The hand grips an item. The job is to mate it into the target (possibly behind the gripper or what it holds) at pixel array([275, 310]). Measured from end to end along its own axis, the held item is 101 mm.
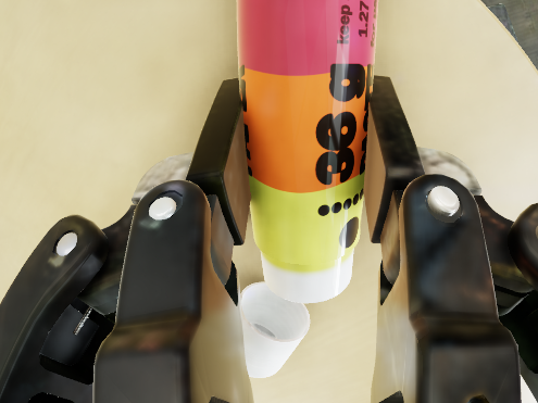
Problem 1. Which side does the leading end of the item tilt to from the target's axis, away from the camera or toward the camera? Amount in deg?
away, 10°
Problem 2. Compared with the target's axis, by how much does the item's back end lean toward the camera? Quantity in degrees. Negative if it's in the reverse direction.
10
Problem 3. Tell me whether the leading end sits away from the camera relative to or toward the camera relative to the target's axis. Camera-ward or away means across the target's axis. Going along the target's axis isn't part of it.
toward
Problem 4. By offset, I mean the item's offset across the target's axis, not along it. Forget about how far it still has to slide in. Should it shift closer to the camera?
No
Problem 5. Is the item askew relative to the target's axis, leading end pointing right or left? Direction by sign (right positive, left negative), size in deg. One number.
24
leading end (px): (307, 272)
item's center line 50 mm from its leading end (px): (305, 103)
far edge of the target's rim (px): (287, 290)
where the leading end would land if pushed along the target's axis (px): (273, 327)
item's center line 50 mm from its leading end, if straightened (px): (398, 126)
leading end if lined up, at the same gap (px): (307, 254)
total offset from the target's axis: 8.9 mm
